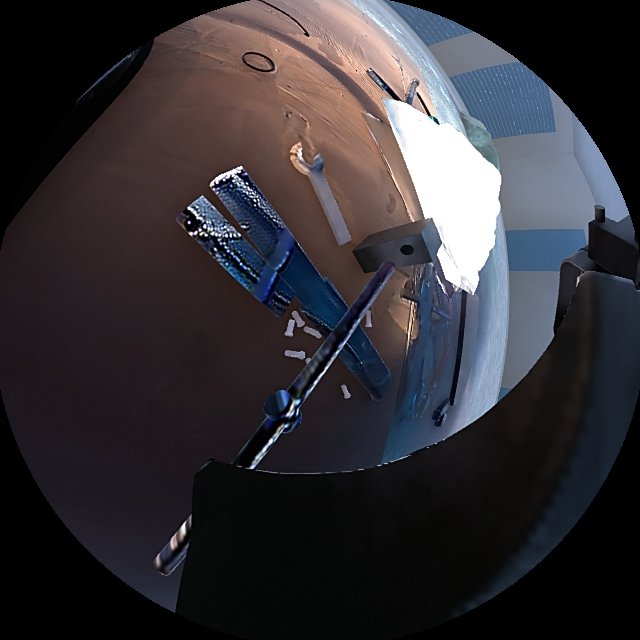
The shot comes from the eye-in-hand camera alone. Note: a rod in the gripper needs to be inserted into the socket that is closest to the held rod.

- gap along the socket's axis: 20.6 mm
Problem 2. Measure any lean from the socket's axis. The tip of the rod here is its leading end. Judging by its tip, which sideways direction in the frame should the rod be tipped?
Right
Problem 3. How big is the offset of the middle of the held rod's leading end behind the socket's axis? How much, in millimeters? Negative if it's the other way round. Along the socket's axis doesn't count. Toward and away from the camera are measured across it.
+3.2
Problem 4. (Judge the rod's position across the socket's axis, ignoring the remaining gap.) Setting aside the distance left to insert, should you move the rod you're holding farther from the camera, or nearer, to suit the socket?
Nearer
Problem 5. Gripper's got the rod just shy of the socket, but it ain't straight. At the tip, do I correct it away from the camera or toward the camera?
Toward
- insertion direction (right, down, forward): [0.59, -0.67, 0.46]
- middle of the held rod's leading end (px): [388, 265]
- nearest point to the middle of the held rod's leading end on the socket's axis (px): [395, 265]
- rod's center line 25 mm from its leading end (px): [372, 289]
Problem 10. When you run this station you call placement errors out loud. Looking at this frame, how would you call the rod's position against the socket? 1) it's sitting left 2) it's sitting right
1
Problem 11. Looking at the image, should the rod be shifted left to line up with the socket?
No
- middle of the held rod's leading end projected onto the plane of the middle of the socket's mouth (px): [400, 249]
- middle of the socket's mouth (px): [407, 249]
